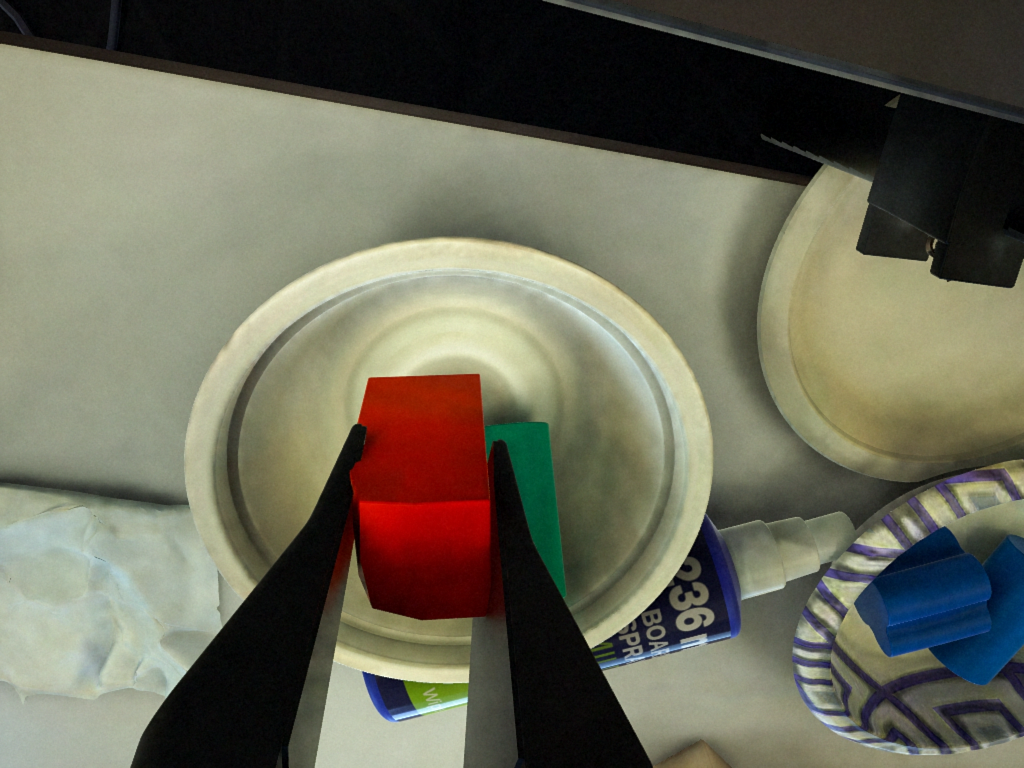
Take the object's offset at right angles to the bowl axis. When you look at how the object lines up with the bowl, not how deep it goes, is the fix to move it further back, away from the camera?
Yes
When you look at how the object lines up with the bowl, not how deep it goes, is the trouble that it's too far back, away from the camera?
No
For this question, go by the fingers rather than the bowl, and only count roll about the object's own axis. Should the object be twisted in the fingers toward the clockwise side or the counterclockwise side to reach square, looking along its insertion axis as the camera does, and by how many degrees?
the clockwise side, 10 degrees
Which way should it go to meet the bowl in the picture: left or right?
Right
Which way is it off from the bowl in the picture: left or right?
Left
